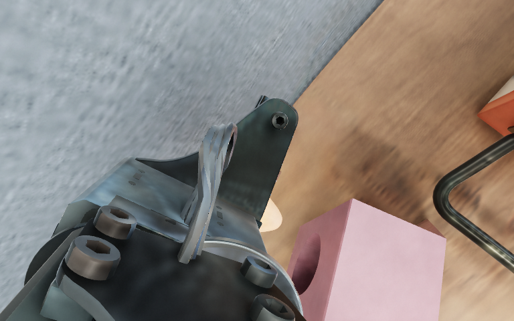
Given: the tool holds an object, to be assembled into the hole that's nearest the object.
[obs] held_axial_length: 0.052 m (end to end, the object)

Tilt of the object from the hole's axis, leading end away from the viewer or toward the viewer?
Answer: away
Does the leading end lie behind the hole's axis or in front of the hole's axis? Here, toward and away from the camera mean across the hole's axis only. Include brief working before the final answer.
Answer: Leading end at [280, 223], hole at [305, 263]
Gap along the axis ≈ 24.0 mm
Pushed straight in, it lands at [323, 240]
Its miss has a component of 8.3 px toward the viewer
Scale that way ≈ 0.65 px/mm
Offset = 8.3 / 0.65 = 12.8 mm
Final answer: in front
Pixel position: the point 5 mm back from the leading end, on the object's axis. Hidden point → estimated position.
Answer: [272, 219]
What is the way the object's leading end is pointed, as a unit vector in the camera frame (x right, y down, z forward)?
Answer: [0.88, 0.42, 0.24]
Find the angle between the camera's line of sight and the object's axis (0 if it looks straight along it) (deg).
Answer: 69
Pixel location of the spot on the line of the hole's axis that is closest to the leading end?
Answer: [265, 247]
